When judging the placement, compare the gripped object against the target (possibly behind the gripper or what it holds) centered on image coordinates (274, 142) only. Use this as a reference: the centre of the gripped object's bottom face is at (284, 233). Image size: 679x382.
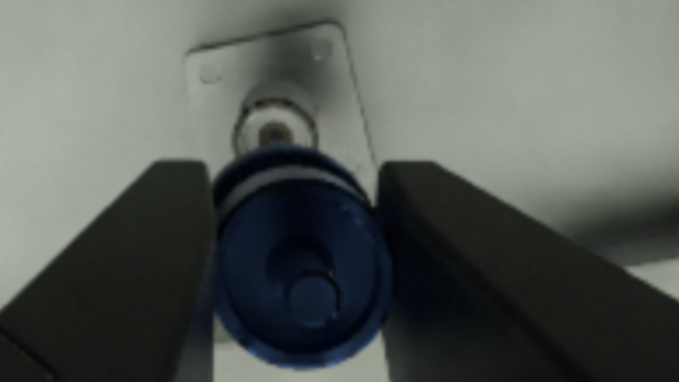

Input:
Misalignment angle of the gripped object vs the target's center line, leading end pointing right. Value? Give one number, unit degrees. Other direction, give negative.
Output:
-5.9

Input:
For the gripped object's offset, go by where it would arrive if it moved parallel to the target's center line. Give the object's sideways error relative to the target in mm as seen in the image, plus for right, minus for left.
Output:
+1.3 mm

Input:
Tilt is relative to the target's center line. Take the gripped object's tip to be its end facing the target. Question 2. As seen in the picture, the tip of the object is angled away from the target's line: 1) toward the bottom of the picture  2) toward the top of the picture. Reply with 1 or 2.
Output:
1

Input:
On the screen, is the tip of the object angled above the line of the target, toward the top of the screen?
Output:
No

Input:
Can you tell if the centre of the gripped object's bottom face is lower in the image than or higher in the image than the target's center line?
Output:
lower
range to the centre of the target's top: 13.7 cm
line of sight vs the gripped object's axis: 11.6°
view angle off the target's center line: 10.2°
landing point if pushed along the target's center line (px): (288, 178)
